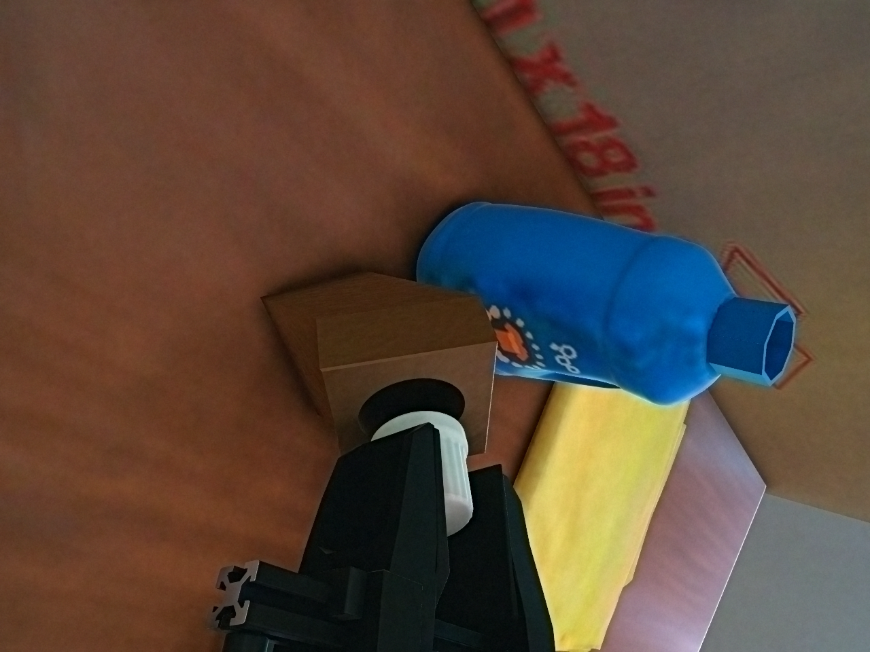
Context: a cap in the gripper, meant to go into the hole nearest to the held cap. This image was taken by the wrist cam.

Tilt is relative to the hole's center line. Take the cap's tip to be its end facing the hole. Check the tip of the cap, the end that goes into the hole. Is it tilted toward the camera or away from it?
Away from it
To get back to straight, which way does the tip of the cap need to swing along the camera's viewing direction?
Toward the camera
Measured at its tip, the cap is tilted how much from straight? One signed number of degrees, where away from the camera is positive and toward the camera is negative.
+4°
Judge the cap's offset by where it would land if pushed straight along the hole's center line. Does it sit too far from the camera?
Yes.
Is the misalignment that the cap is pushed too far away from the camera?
Yes
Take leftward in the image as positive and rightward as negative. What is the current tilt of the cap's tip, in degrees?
-2°
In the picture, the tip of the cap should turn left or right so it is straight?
left
